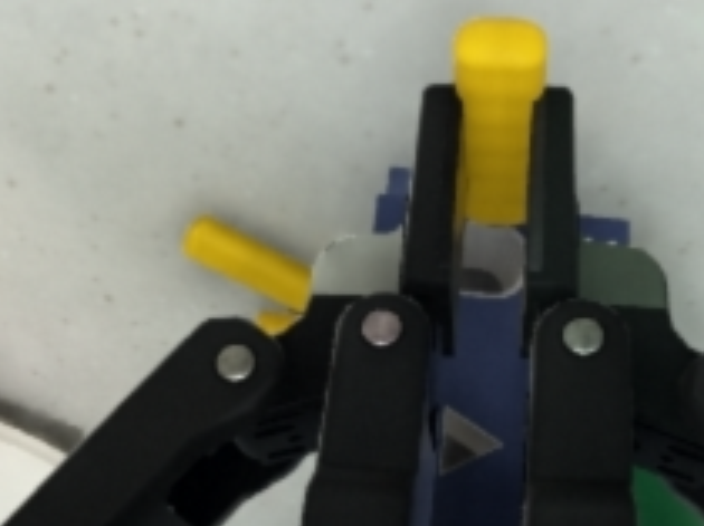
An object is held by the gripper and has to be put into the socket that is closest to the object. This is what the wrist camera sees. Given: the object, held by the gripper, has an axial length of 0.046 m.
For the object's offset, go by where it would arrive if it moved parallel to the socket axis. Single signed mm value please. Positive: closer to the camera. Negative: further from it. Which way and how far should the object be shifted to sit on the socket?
9

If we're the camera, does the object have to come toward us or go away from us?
toward us

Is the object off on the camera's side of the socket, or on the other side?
the other side

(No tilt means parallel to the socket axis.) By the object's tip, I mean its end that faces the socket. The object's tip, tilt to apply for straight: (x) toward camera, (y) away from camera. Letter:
y

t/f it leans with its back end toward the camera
false

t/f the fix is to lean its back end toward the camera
true

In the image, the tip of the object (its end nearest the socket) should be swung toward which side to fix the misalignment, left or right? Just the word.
left

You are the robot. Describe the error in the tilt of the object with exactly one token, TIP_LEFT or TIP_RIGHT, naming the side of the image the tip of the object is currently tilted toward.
TIP_RIGHT
